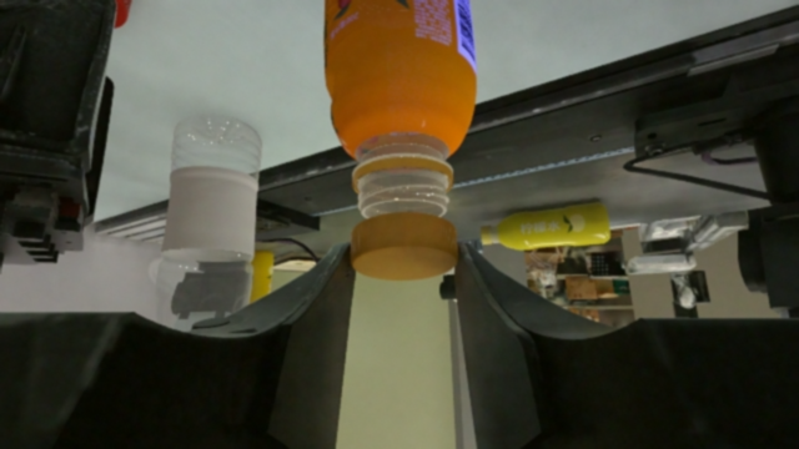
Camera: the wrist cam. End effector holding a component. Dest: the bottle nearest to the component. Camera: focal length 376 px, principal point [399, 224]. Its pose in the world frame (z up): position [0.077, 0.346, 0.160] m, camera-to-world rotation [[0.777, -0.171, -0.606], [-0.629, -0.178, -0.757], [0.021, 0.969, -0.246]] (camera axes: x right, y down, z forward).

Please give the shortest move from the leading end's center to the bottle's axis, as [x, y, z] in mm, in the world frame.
[-1.2, -1.9, 0.0]
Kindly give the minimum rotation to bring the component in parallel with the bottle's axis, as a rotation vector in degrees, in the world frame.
[9, -7, 0]
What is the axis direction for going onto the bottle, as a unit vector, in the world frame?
[0.00, 0.00, -1.00]
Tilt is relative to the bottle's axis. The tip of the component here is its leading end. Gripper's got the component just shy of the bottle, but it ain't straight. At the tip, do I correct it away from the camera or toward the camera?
Toward
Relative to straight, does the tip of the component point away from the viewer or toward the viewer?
away
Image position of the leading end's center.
[403, 236]
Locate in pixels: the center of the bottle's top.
[403, 213]
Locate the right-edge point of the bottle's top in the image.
[447, 212]
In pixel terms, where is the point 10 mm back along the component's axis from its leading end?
[404, 261]
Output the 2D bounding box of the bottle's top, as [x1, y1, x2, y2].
[360, 200, 446, 223]
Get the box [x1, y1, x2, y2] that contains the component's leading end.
[350, 211, 456, 254]
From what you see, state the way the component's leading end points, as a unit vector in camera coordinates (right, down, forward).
[-0.02, -0.90, 0.43]
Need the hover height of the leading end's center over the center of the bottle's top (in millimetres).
9.6 mm
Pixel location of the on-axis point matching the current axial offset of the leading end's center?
[404, 237]
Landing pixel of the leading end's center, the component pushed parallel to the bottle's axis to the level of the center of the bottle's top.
[403, 211]
